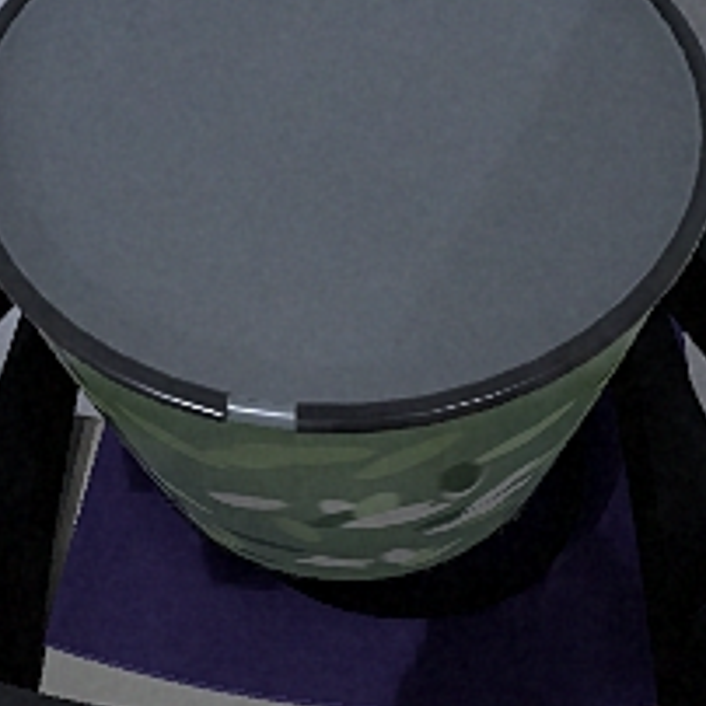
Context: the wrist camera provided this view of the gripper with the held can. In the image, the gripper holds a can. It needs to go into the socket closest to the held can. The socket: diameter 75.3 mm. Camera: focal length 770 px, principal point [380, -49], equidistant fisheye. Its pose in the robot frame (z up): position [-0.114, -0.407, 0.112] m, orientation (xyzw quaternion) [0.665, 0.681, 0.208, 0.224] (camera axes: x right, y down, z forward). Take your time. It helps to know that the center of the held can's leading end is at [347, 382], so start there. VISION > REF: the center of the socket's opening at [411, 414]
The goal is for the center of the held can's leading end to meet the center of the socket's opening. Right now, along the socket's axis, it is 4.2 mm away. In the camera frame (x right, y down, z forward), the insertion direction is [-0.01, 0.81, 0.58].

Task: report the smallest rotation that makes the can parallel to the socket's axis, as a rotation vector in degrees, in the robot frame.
[0, 1, 0]
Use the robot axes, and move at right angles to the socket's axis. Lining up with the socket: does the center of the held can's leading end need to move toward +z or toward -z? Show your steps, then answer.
Move to the right ≈ 11.0 mm, along [0.00, 1.00, 0.00]
Move away from the viewer ≈ -4.3 mm, along [0.00, 0.00, -1.00]
z: 11.0 × 0.0 + -4.3 × -1.0 = 4.3 mm
Answer: +z
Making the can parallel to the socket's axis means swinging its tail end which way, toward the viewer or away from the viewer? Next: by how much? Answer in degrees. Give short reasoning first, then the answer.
If it were straight, the can would be seen about 22° from end-on
It's seen about 23° from end-on
Its tail end leans 23 - 22 = 1° away from the viewer, so its leading end points toward the viewer
Answer: 1 degree toward
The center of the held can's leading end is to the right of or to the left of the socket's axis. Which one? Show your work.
Leading end at [347, 382], socket at [411, 414]
Gap along the axis ≈ 4.2 mm
Pushed straight in, it lands at [347, 390]
Its miss has a component of 64.2 px to the left
Scale that way ≈ 5.81 px/mm
Offset = 64.2 / 5.81 = 11.0 mm
Answer: Left
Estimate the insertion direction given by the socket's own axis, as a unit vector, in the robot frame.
[1.00, 0.00, 0.00]
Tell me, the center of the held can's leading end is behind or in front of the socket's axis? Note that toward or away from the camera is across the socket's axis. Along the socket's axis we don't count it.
Behind
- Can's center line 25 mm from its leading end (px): [344, 316]
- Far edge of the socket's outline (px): [412, 239]
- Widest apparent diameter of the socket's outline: 434 px
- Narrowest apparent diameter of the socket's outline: 374 px
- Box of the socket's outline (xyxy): [192, 243, 625, 618]
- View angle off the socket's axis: 20 degrees
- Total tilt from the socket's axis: 1 degree
